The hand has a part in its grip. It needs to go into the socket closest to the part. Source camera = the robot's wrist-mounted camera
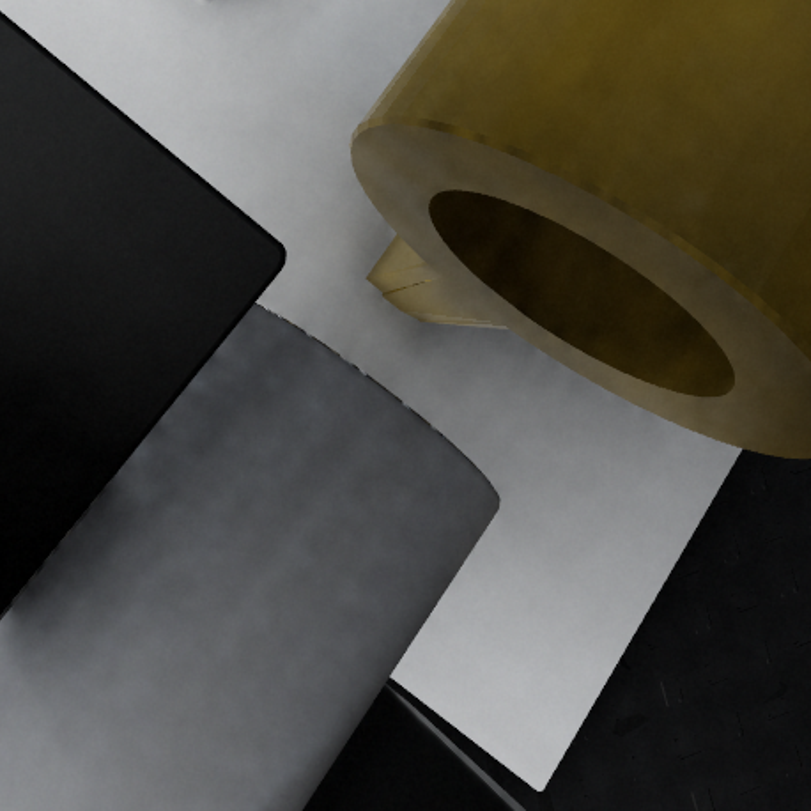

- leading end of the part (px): (360, 392)
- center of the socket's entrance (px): (570, 294)
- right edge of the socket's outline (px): (725, 395)
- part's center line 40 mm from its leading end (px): (100, 758)
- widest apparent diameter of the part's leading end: 346 px
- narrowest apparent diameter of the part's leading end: 44 px
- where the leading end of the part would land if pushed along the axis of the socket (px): (475, 224)
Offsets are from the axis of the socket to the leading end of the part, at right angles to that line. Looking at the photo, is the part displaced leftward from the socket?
Yes
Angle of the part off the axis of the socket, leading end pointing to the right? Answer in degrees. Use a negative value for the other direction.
1
